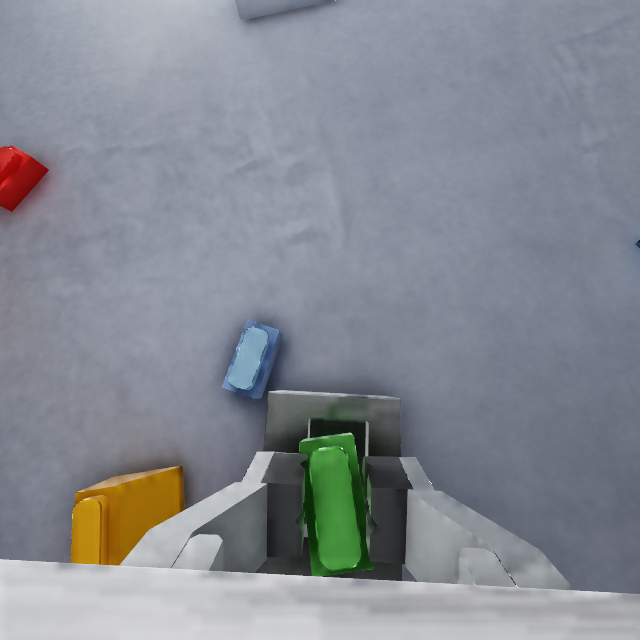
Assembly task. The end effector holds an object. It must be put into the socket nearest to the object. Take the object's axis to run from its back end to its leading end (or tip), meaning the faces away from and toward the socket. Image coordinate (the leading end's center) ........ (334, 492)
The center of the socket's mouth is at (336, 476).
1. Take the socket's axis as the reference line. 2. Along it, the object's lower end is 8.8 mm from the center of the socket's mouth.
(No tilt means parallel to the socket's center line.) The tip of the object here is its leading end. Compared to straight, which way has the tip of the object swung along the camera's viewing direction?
Away from the camera

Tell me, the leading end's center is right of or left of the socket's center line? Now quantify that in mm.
left, 0.9 mm
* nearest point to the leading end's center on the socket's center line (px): (336, 485)

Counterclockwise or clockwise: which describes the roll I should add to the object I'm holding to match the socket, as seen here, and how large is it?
Clockwise, 11°.

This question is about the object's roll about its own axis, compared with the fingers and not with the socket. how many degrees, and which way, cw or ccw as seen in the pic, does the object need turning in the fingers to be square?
9° cw

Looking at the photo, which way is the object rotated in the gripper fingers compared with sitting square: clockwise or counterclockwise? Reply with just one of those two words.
counterclockwise

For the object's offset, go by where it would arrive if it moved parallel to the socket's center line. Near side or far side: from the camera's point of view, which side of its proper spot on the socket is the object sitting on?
Far side

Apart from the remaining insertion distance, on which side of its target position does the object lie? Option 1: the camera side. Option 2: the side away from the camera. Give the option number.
2
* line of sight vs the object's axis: 12°
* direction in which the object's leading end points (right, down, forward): [0.04, 0.33, 0.94]
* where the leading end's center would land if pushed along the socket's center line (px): (334, 482)
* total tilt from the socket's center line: 6°
